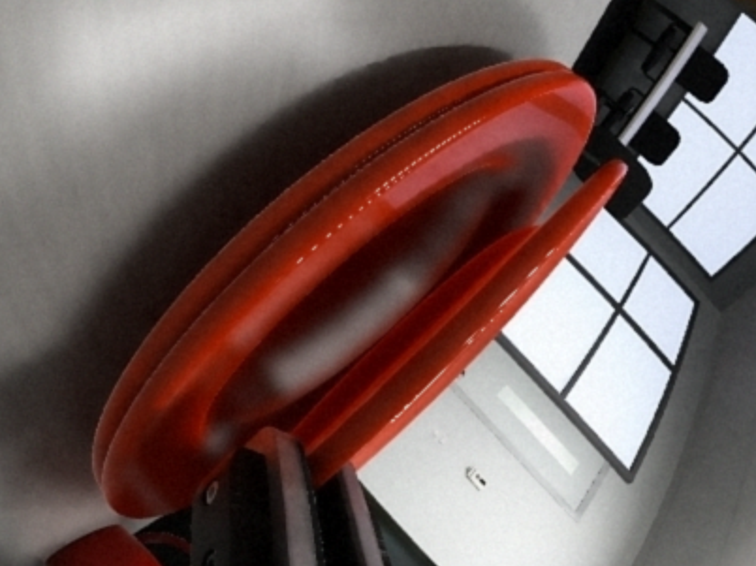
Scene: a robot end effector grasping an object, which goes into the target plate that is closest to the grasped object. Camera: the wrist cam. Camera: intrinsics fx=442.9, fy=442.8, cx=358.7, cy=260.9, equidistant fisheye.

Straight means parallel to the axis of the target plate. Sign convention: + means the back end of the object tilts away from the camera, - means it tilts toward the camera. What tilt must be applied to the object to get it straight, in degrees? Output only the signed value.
+2

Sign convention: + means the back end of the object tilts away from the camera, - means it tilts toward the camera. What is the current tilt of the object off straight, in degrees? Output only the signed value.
-2

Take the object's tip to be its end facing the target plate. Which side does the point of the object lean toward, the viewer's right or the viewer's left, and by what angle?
The viewer's left, 3°

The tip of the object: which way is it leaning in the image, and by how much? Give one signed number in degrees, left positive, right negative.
3°

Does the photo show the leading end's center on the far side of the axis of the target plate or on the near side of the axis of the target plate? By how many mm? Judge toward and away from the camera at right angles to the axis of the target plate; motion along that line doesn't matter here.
Can't tell exactly from this view: somewhere between 1 mm to the near side and 23 mm to the far side. I'd look again from closer, or from another side.
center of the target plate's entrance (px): [389, 340]
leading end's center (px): [397, 369]
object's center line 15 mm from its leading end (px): [419, 391]
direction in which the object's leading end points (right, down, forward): [-0.67, -0.65, 0.34]
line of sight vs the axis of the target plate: 82 degrees
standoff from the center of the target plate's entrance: 11 mm
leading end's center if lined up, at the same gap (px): [405, 358]
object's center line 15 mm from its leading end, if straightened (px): [418, 392]
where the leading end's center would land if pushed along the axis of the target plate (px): [382, 352]
